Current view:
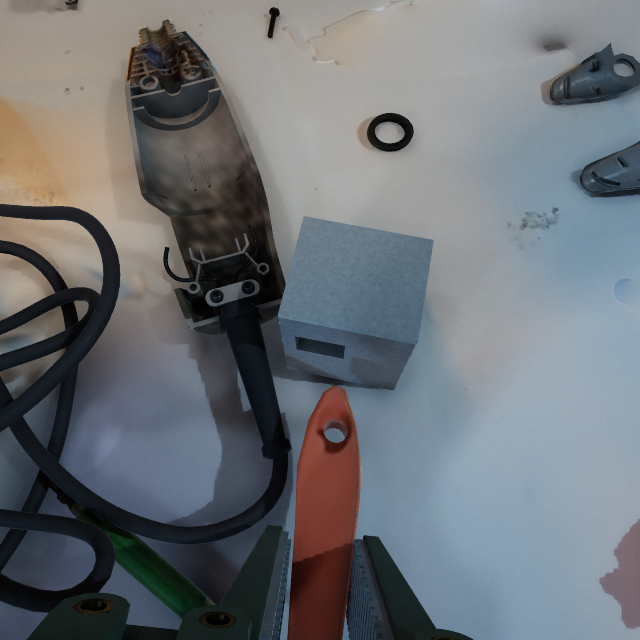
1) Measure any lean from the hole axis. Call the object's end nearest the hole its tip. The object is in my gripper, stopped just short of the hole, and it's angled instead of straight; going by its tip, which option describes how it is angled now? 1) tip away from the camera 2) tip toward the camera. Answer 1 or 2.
1

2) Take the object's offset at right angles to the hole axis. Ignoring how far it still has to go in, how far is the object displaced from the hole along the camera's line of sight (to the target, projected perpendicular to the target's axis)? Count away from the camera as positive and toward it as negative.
-2.0 mm

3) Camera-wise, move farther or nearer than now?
Farther

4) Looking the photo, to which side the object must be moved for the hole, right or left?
Left

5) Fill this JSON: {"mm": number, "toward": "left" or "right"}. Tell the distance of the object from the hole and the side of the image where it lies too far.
{"mm": 8.7, "toward": "right"}

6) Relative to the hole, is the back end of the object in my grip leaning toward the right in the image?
Yes

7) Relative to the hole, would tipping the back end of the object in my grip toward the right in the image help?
No

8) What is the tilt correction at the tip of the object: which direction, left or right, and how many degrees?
Right, 4°
